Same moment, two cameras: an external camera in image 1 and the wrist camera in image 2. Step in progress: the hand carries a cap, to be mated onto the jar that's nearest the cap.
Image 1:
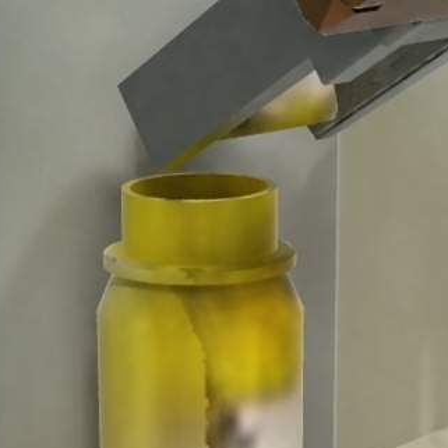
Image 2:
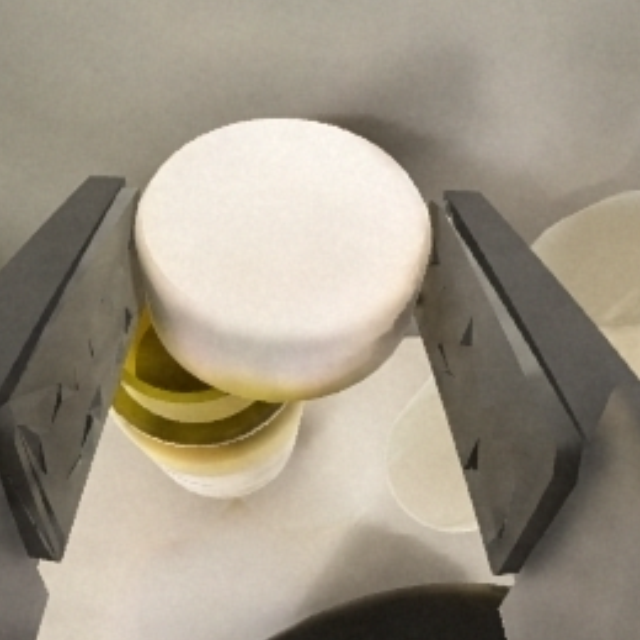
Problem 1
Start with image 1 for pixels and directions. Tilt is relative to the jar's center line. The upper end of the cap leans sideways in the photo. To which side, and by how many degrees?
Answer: Left, 8°
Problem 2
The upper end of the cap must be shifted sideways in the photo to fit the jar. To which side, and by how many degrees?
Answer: Right, 8°
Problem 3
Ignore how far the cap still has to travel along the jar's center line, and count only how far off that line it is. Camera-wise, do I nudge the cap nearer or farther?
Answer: nearer
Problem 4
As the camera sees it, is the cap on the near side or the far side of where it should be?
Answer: the far side
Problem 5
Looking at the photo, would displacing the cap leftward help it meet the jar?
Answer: Yes
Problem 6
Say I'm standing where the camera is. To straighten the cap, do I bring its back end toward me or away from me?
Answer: Toward
